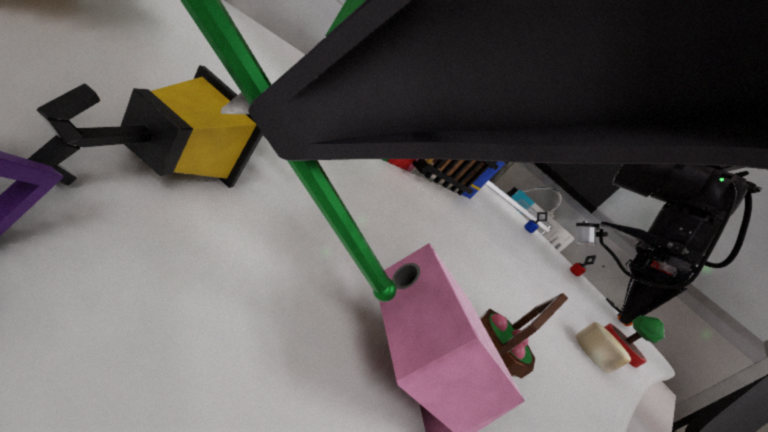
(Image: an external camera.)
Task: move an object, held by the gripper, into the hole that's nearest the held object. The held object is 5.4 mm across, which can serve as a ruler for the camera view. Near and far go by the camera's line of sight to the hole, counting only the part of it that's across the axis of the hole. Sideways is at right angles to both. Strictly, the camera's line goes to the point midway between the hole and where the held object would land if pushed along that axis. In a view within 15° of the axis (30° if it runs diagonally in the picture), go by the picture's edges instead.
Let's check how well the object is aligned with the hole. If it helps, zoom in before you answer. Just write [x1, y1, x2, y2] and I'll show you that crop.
[260, 200, 490, 430]
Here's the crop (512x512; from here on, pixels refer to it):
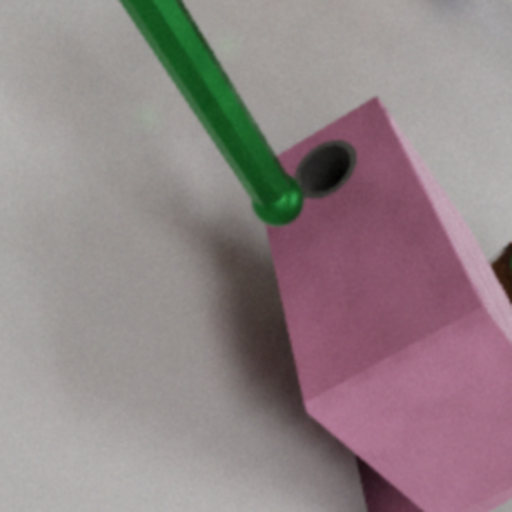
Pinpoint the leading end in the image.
(287, 215)
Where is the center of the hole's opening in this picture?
(324, 168)
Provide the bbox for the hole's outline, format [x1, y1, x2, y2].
[300, 145, 350, 192]
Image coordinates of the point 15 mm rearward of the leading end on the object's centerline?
(224, 115)
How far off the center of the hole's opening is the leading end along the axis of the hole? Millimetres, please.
3.0 mm
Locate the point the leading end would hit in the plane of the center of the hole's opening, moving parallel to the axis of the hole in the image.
(302, 231)
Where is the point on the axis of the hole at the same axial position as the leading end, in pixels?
(311, 152)
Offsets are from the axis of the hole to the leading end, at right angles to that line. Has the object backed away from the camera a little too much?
No
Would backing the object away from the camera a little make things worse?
No
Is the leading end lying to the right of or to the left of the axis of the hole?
left
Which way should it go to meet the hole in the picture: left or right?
Right
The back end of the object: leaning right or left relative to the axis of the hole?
right
